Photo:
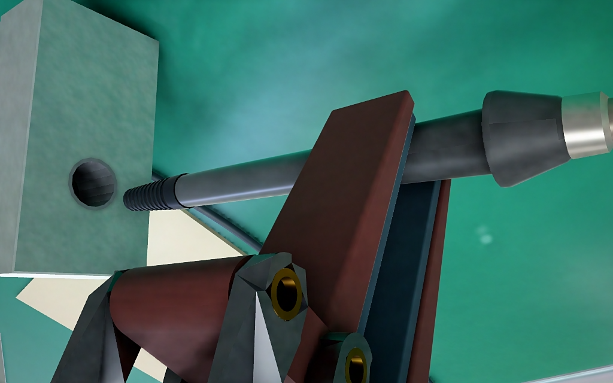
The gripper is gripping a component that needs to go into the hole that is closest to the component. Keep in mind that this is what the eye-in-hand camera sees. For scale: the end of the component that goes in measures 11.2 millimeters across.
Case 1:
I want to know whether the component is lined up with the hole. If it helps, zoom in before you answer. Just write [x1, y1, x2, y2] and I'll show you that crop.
[20, 100, 190, 270]
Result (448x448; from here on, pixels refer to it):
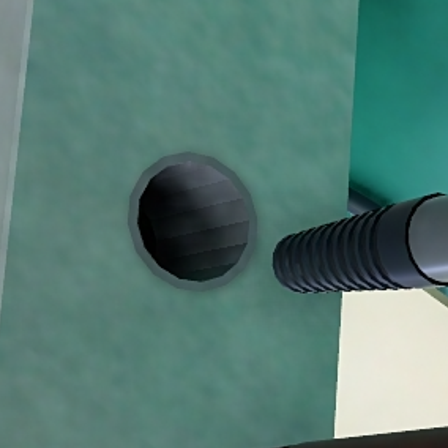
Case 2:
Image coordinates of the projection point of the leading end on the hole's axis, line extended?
[253, 208]
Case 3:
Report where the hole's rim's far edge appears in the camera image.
[247, 211]
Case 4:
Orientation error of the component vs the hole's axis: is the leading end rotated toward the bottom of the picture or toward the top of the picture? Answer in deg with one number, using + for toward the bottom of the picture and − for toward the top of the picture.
-1
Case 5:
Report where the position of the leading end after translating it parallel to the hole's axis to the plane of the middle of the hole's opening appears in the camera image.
[236, 274]
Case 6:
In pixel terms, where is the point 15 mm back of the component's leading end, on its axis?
[362, 252]
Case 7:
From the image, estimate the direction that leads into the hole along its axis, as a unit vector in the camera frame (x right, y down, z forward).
[-0.80, 0.12, 0.59]
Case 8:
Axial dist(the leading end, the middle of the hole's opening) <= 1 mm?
No
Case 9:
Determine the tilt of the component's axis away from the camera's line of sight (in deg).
35
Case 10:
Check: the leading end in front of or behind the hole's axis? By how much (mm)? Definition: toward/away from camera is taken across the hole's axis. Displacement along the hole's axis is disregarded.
4.5 mm behind
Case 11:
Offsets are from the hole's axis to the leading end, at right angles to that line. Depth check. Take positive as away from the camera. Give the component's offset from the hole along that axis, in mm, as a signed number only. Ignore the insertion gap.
+4.5
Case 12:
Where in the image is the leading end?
[295, 263]
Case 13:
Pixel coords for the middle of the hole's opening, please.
[195, 221]
